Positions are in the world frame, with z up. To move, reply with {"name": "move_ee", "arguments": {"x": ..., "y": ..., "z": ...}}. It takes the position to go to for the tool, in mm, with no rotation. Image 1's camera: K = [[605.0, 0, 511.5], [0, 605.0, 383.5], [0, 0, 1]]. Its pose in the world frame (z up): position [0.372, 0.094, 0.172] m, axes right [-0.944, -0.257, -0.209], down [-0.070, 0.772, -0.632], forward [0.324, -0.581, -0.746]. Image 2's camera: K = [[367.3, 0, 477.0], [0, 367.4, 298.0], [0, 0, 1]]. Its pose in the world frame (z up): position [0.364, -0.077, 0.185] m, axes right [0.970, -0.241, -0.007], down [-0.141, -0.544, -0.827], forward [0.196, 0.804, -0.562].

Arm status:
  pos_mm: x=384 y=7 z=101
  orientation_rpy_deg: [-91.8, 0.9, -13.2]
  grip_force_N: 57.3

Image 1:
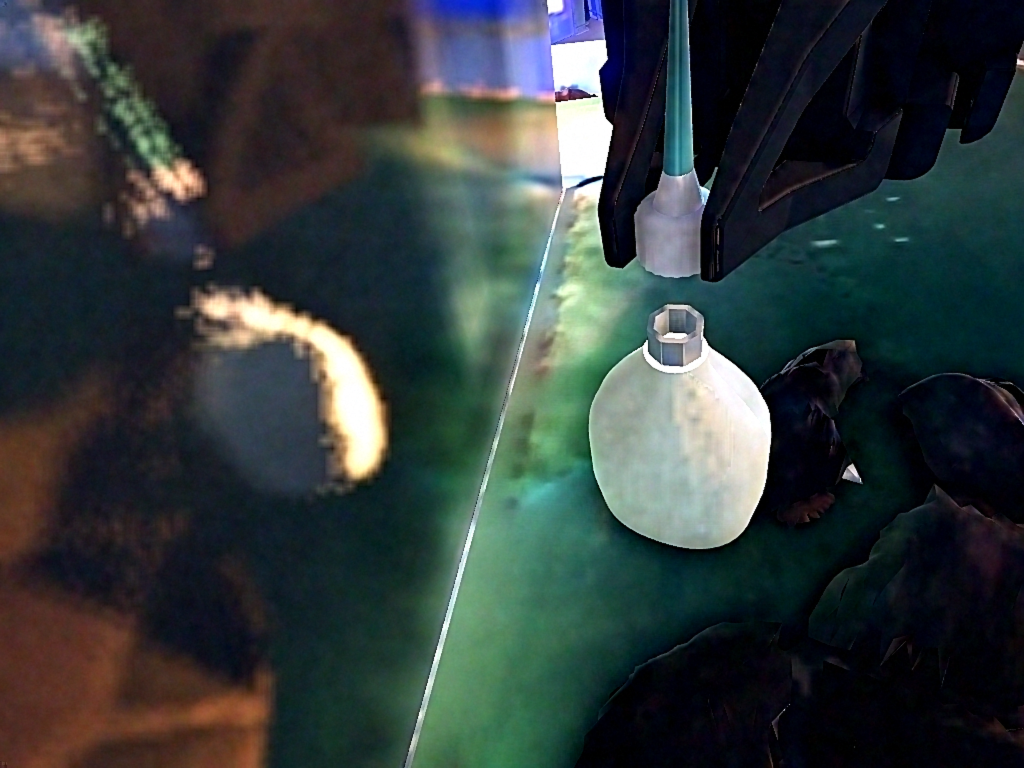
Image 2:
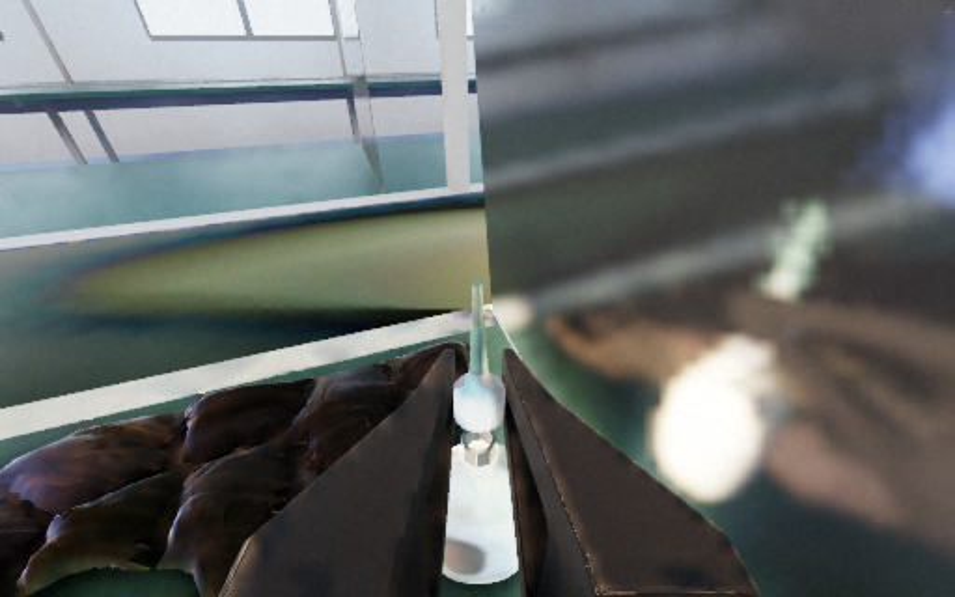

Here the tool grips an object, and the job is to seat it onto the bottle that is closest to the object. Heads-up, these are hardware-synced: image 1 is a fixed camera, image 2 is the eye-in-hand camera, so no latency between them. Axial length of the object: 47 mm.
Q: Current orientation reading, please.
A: [-91.8, 0.9, -13.2]
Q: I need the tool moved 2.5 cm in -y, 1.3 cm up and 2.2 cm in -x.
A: {"name": "move_ee", "arguments": {"x": 362, "y": -18, "z": 114}}
